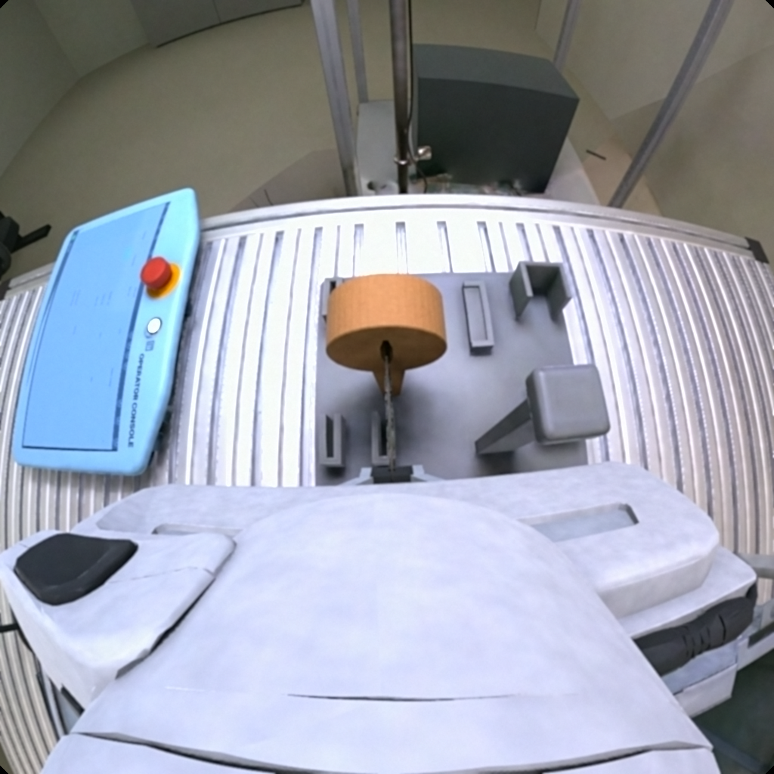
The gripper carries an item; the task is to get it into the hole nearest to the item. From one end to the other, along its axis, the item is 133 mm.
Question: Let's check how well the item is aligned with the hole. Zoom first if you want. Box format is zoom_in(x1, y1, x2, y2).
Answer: zoom_in(270, 270, 450, 450)
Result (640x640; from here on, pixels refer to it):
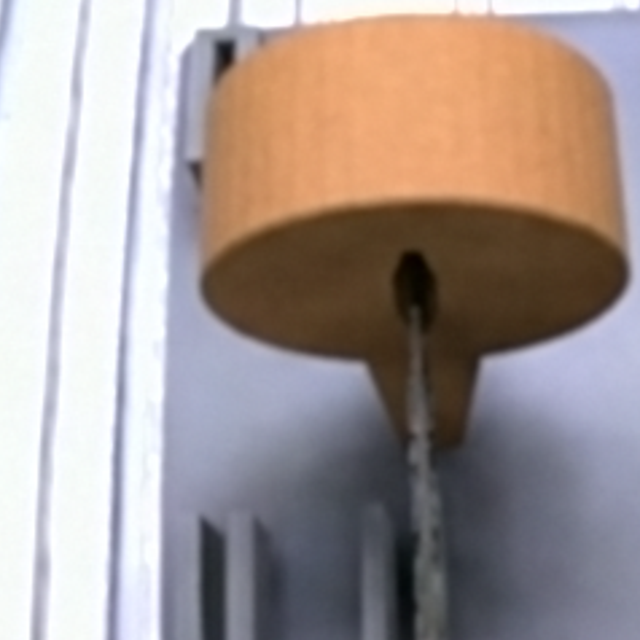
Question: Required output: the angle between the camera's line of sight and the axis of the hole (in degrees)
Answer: 68
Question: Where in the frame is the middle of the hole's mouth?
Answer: (415, 295)
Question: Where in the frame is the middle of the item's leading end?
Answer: (418, 340)
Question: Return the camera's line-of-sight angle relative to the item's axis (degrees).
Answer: 70
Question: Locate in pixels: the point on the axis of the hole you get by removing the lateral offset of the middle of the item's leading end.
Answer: (416, 306)
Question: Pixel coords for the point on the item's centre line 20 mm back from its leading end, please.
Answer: (425, 463)
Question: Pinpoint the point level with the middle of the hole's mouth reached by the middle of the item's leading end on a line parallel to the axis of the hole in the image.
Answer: (418, 330)
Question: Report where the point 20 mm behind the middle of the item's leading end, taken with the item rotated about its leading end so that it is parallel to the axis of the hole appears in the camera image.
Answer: (422, 463)
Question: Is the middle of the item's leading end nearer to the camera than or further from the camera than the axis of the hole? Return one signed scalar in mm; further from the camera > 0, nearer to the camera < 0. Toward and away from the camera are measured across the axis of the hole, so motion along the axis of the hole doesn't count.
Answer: 14.9
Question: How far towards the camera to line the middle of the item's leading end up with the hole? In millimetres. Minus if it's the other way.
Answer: 14.9
